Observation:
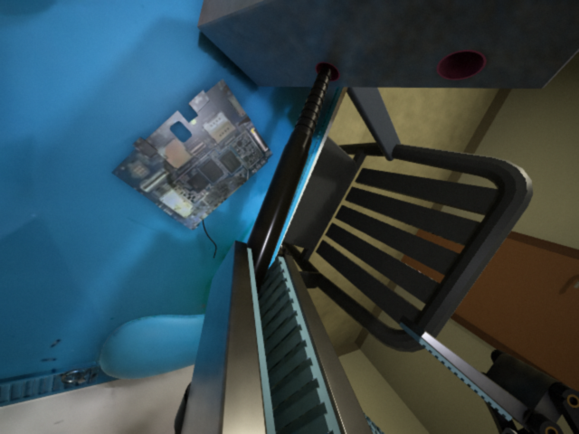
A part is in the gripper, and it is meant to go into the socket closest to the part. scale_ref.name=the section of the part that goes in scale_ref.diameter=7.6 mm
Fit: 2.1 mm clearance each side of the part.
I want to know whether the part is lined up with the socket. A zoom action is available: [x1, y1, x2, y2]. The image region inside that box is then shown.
[280, 20, 390, 130]
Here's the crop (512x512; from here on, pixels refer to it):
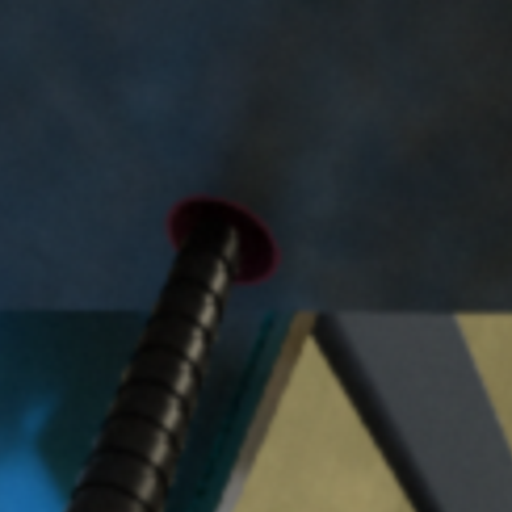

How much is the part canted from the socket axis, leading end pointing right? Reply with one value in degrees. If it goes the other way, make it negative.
-1

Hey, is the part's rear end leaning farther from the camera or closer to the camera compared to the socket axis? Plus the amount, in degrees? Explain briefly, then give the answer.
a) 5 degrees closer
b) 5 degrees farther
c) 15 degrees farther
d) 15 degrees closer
If it were straight, the part would be seen about 60° from end-on
It's seen about 45° from end-on
Its rear end leans 60 - 45 = 15° closer to the camera, so its leading end points farther from the camera
Answer: d

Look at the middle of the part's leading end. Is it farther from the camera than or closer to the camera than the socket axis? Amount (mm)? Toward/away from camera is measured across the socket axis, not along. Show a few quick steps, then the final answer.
Leading end at (215, 240), socket at (222, 243)
Gap along the axis ≈ 1.2 mm
Pushed straight in, it lands at (220, 228)
Its miss has a component of 12.7 px closer to the camera
Scale that way ≈ 6.18 px/mm
Offset = 12.7 / 6.18 = 2.1 mm
Answer: Closer, 2.1 mm
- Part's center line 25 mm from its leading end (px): (136, 452)
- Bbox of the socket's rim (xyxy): [170, 199, 274, 281]
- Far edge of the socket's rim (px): (209, 274)
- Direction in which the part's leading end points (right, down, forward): [0.34, -0.94, 0.08]
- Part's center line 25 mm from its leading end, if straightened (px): (124, 480)
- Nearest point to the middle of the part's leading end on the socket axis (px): (217, 255)
